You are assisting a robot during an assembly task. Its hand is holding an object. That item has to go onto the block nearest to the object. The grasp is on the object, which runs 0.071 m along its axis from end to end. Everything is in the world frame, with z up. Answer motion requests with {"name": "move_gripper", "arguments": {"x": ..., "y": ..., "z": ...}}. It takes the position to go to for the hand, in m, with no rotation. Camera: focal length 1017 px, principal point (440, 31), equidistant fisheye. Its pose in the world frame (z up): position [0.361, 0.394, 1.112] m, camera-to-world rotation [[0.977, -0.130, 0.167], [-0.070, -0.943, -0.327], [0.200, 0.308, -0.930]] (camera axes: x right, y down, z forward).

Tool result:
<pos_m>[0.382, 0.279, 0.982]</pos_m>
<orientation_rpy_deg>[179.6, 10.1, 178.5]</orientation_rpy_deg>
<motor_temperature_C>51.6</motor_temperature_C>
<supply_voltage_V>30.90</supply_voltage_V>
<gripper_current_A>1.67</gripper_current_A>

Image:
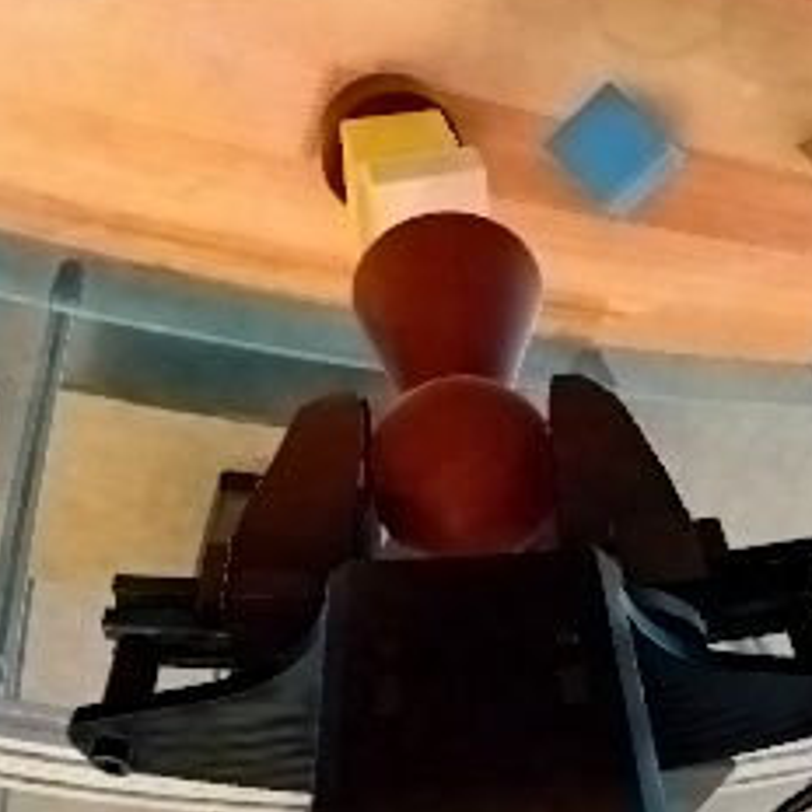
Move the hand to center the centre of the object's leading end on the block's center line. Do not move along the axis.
{"name": "move_gripper", "arguments": {"x": 0.387, "y": 0.270, "z": 0.982}}

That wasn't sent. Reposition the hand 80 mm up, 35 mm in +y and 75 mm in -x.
{"name": "move_gripper", "arguments": {"x": 0.307, "y": 0.314, "z": 1.062}}
